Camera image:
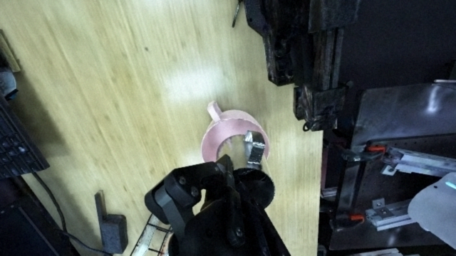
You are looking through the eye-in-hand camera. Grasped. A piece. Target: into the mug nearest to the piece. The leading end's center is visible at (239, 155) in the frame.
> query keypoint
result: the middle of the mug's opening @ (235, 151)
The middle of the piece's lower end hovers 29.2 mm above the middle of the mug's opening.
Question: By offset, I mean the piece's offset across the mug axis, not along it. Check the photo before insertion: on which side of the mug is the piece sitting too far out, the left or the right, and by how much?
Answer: The right, 7 mm
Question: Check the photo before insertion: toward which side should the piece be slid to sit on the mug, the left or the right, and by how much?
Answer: The left, 7 mm
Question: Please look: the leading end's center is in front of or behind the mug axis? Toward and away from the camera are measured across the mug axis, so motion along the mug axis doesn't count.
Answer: In front
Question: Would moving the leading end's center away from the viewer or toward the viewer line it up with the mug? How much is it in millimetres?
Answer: Away, 7 mm
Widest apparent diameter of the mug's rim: 67 px
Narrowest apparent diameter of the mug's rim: 59 px
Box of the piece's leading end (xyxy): [216, 134, 262, 174]
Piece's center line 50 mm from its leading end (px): (242, 174)
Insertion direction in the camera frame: [-0.01, -0.35, 0.94]
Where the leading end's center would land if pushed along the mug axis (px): (238, 147)
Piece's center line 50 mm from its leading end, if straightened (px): (242, 174)
